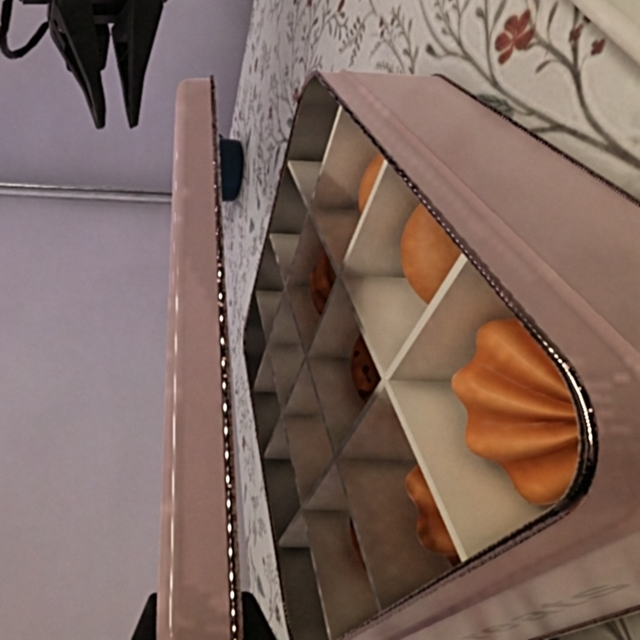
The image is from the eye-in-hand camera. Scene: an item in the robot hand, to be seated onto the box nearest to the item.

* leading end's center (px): [215, 385]
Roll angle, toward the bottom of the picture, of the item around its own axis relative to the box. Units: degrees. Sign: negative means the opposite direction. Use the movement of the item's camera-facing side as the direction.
15
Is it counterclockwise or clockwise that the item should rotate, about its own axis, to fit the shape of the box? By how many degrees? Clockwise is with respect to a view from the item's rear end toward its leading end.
15° counterclockwise
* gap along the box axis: 35.5 mm
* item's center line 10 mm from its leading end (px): [192, 385]
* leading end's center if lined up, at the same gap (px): [218, 352]
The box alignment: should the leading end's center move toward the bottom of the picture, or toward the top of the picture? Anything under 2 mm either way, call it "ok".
up
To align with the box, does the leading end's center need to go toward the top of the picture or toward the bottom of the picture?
up
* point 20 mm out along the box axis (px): [254, 354]
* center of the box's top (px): [301, 355]
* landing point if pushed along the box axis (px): [296, 388]
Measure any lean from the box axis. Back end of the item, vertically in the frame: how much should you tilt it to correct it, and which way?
2°, up
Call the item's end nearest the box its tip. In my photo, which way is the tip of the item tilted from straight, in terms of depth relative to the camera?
Toward the camera
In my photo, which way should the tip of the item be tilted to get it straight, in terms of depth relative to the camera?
Away from the camera
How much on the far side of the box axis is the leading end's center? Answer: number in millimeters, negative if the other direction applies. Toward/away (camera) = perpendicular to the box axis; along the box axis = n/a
7.3
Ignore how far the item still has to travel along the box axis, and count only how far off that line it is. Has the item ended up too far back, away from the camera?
Yes
